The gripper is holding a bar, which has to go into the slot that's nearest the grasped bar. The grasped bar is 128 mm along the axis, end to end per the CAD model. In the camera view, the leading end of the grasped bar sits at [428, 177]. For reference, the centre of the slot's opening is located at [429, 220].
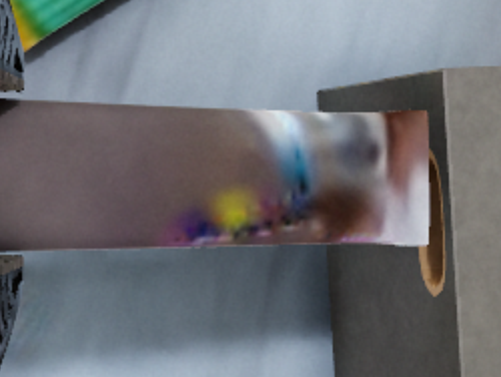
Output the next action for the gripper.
Swing the bar's rear end 3 degrees toward the bottom of the picture and 12 degrees to the far side, pivoting on its leading end. Shift the bar 7.1 mm toward the bottom of the picture and 7.0 mm to the far side. Then guide it straight in.
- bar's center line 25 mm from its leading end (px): [298, 176]
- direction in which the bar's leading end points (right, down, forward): [0.77, 0.01, 0.64]
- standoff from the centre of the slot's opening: 2.8 mm
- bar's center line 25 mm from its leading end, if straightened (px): [283, 188]
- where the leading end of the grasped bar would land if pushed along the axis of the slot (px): [443, 176]
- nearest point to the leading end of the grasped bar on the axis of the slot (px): [414, 221]
